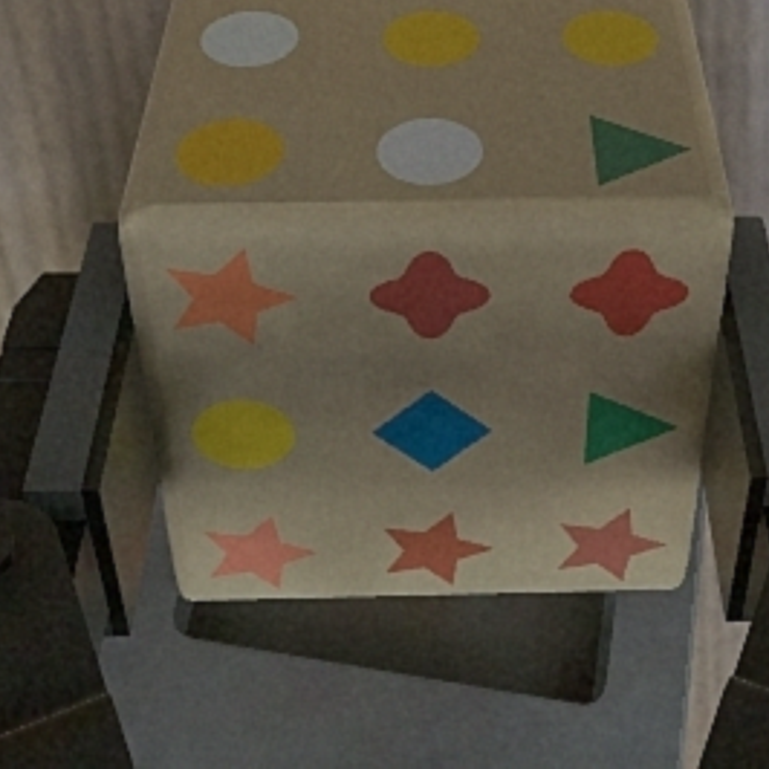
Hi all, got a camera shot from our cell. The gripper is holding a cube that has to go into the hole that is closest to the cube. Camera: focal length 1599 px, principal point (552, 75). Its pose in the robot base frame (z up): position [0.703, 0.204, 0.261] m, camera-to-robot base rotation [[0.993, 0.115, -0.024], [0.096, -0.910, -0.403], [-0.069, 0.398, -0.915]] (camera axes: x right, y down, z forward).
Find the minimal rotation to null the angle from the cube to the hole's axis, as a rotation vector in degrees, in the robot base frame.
[22, 2, -6]

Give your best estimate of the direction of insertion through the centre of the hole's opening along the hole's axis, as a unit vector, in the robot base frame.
[-0.06, -0.82, -0.57]

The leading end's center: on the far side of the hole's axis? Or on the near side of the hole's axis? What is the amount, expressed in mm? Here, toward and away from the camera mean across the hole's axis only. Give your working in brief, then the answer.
Leading end at (435, 410), hole at (426, 457)
Gap along the axis ≈ 28.7 mm
Pushed straight in, it lands at (427, 477)
Its miss has a component of 19.8 px to the near side
Scale that way ≈ 6.89 px/mm
Offset = 19.8 / 6.89 = 2.9 mm
Answer: Near side, 2.9 mm

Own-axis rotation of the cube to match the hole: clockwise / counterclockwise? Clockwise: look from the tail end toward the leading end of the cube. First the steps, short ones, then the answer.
Across its leading end, its midline runs from (209, 414) to (657, 407)
Matched to the hole, that would run from (217, 386) to (658, 435)
So it's rolled about 10° counterclockwise
Answer: Clockwise

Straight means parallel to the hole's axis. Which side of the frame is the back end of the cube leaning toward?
Left

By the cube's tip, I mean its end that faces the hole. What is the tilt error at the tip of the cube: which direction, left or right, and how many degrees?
Right, 5°

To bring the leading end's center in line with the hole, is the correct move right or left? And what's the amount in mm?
Left, 0.6 mm

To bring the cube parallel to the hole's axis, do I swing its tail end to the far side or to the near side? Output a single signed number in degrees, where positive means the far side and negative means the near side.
-23

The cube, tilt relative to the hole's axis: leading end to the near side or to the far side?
Near side

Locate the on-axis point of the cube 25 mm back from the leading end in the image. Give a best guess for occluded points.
(433, 265)

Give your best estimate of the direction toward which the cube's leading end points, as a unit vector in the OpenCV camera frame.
[-0.04, 0.81, 0.59]

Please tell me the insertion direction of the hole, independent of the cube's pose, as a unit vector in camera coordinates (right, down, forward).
[-0.10, 0.51, 0.85]

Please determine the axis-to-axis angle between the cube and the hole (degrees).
23 degrees
